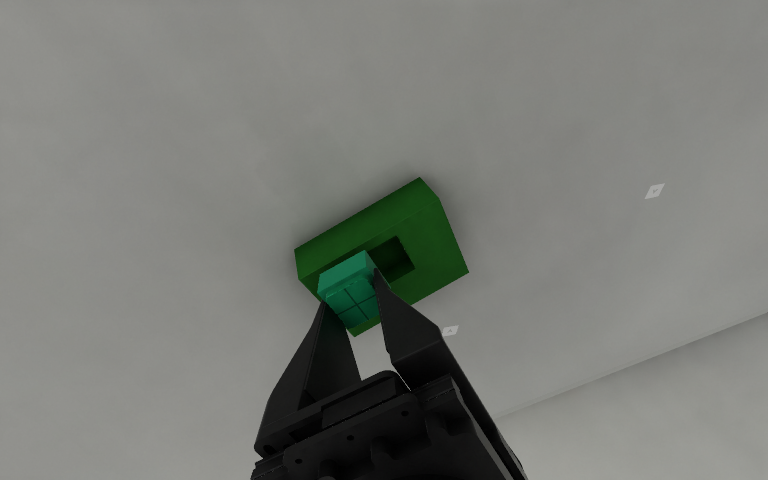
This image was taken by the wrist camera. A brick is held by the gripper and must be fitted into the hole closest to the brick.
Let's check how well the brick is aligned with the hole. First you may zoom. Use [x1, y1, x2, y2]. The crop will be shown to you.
[190, 150, 430, 390]
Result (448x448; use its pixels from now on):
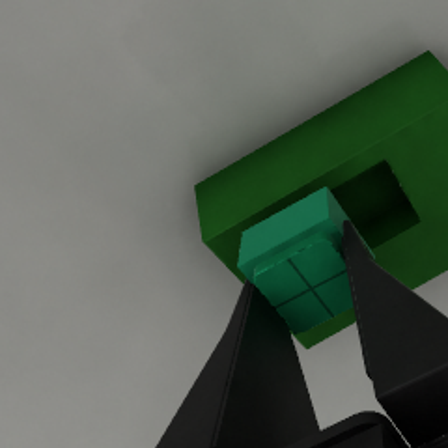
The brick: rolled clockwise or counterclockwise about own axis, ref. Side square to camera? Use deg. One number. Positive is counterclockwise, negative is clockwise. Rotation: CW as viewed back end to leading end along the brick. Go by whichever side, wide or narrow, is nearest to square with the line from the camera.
30
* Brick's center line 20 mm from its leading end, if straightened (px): (324, 286)
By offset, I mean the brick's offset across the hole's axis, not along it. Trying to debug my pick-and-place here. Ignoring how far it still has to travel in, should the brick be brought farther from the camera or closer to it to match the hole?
Farther
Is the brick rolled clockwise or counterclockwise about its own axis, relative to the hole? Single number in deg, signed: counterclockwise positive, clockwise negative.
3
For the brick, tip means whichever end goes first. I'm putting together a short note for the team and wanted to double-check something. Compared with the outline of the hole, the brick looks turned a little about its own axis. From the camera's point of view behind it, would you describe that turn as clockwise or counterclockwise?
Counterclockwise
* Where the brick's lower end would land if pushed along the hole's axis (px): (302, 223)
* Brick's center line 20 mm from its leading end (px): (311, 280)
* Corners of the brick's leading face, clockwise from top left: (242, 231), (326, 185), (374, 255), (294, 297)
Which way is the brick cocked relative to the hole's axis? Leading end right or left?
Right
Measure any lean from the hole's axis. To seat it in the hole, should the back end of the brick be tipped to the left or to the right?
right
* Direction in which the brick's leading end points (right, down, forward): [-0.09, -0.45, 0.89]
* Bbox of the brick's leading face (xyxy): [242, 185, 374, 297]
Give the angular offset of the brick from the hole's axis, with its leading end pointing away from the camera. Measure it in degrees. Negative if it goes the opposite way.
12
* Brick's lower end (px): (309, 244)
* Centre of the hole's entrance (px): (361, 216)
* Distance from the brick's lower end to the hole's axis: 21.4 mm
